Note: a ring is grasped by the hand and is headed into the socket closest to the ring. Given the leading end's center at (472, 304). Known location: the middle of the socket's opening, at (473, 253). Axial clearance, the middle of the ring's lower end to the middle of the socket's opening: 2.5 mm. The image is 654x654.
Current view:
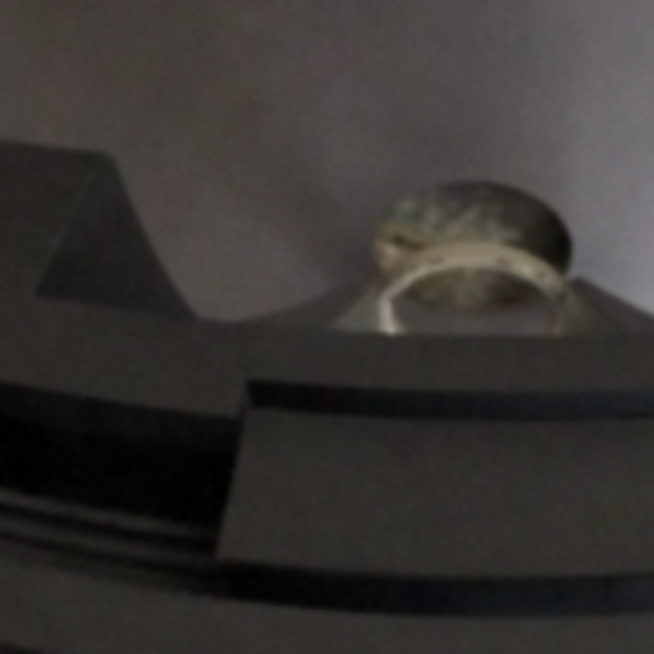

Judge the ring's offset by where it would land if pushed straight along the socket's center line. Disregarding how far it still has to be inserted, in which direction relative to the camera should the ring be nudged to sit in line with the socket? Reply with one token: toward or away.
toward

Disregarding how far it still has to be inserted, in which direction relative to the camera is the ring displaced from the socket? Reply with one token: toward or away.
away

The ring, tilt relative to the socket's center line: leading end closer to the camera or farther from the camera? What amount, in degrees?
3° closer
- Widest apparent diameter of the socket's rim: 199 px
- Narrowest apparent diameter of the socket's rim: 135 px
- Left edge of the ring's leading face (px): (375, 300)
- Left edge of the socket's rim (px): (372, 246)
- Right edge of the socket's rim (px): (573, 257)
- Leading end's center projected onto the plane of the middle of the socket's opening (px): (472, 293)
